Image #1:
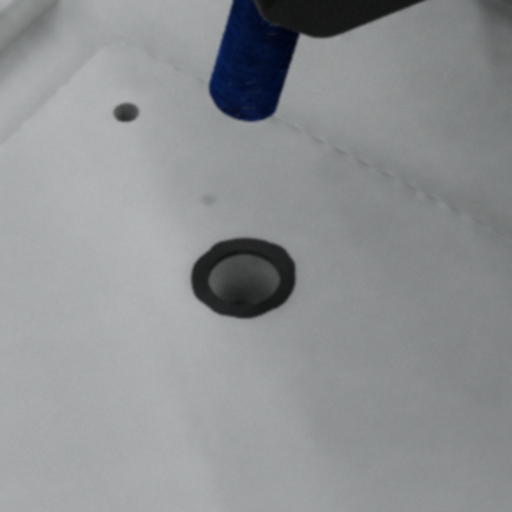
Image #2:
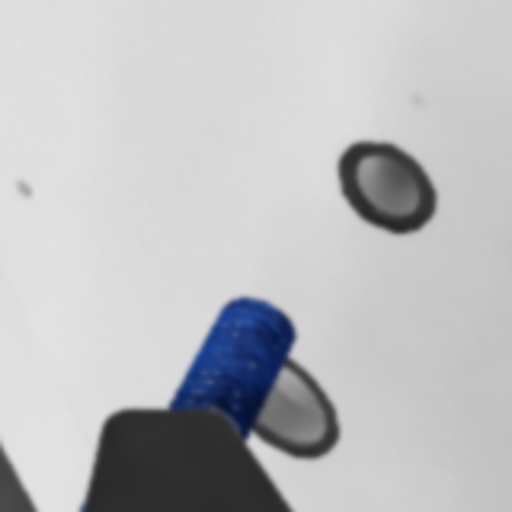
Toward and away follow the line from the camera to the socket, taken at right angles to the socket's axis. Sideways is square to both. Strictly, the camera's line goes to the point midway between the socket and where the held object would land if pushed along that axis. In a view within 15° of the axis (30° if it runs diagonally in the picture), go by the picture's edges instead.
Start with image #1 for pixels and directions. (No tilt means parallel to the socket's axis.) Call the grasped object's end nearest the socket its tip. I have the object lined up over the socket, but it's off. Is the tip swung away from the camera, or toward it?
Toward the camera.
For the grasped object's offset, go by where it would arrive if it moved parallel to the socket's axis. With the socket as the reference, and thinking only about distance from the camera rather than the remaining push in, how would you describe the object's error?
Further from the camera than the target
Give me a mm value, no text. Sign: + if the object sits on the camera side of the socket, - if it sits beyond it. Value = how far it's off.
-2.7
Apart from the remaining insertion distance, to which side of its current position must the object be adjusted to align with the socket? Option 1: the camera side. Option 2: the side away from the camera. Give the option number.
1
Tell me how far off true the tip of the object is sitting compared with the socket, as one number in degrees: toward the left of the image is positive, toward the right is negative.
12°
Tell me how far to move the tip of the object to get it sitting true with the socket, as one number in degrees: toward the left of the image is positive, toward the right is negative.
-12°
